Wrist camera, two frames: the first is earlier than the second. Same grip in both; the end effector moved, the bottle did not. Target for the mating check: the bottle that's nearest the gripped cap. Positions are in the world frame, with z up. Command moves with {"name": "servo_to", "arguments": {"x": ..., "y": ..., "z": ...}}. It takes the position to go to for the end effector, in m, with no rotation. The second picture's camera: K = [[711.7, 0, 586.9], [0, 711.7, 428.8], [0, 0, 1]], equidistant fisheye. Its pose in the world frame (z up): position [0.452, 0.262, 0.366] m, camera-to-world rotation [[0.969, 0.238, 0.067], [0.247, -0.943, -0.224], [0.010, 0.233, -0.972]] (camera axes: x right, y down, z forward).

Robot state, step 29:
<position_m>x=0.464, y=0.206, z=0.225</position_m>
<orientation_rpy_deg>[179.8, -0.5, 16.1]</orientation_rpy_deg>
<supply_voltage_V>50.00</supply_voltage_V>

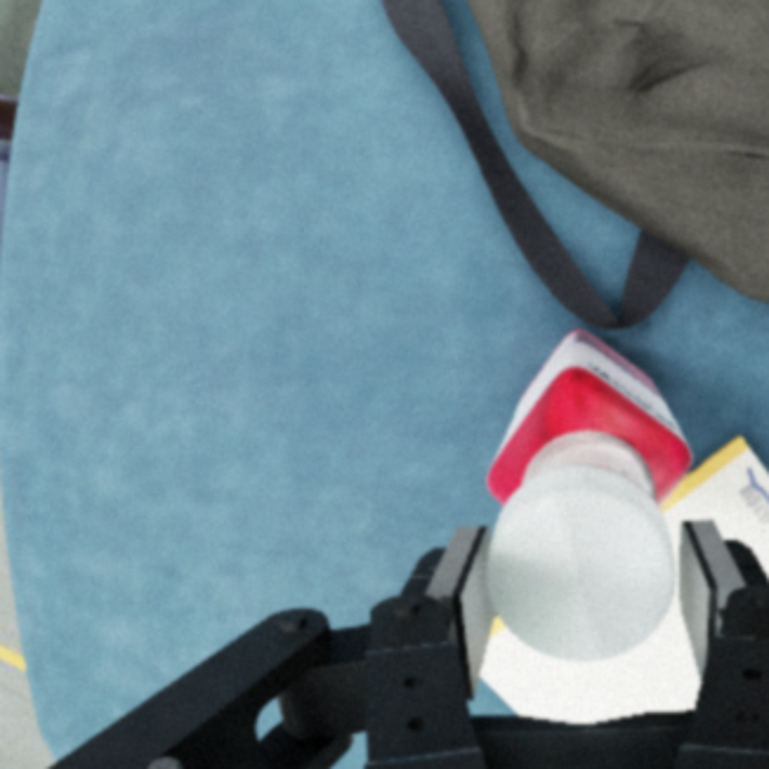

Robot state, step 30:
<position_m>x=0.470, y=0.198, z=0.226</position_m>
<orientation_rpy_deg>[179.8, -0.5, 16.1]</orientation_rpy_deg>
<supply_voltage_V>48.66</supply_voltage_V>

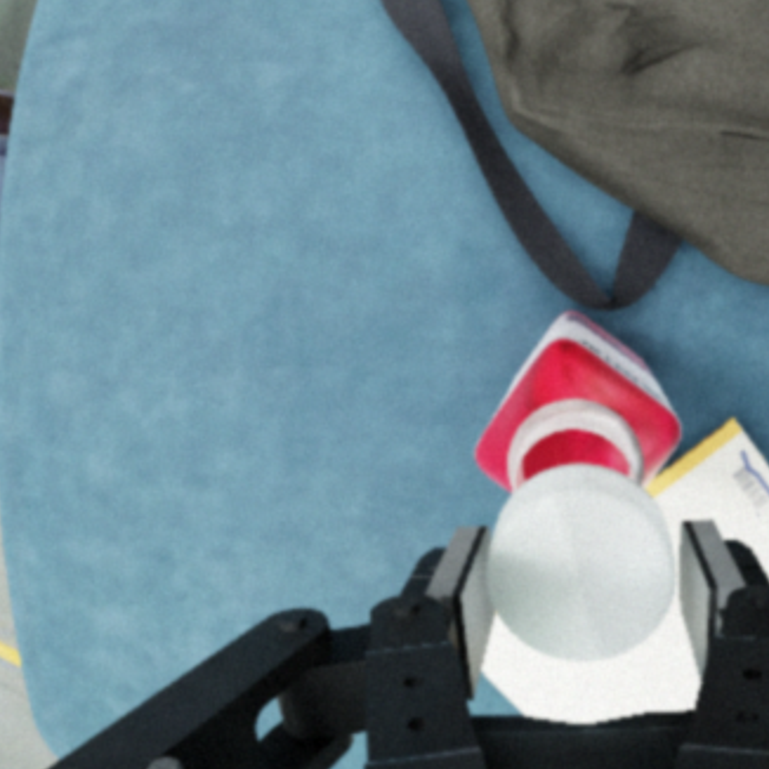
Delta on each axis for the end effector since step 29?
x=0.006, y=-0.008, z=0.001

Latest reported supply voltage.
48.66 V

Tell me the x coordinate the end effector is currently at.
0.470 m
